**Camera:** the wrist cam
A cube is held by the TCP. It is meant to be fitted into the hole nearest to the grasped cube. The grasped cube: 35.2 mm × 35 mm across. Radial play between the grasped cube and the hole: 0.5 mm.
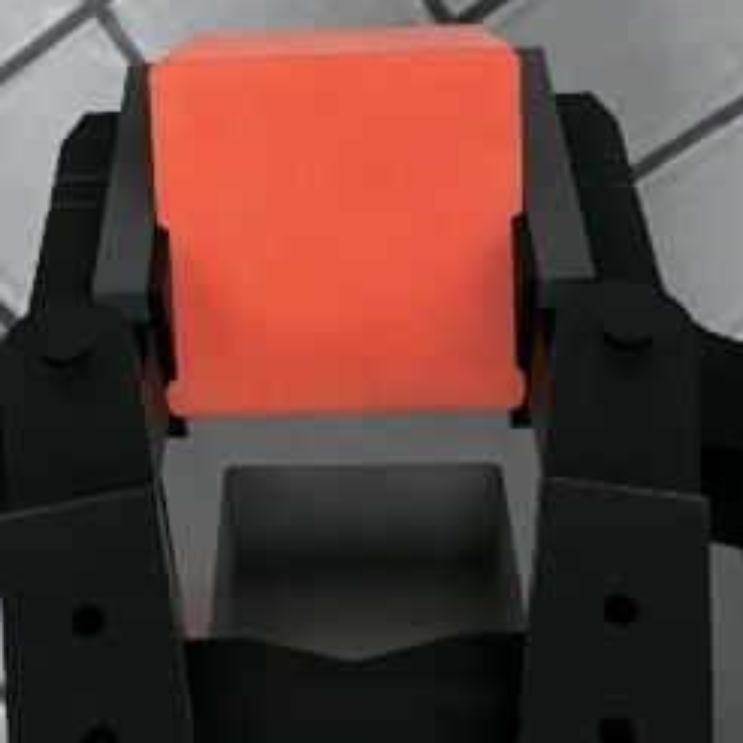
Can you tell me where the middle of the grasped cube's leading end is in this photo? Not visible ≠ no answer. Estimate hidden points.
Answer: (345, 363)
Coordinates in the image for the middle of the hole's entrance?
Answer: (365, 564)
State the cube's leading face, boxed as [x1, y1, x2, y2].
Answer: [166, 316, 526, 421]
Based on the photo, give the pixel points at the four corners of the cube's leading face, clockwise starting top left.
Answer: (201, 324), (490, 316), (526, 412), (166, 421)
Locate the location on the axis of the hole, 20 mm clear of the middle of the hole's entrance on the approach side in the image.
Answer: (362, 434)
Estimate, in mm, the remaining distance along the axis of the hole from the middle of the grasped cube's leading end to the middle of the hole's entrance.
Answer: 30.1 mm
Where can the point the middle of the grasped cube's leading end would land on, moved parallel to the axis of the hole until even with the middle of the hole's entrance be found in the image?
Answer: (350, 564)
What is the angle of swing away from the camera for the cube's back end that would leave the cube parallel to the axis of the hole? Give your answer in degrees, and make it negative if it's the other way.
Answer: -20
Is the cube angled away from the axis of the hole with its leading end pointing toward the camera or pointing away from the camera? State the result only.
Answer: Toward
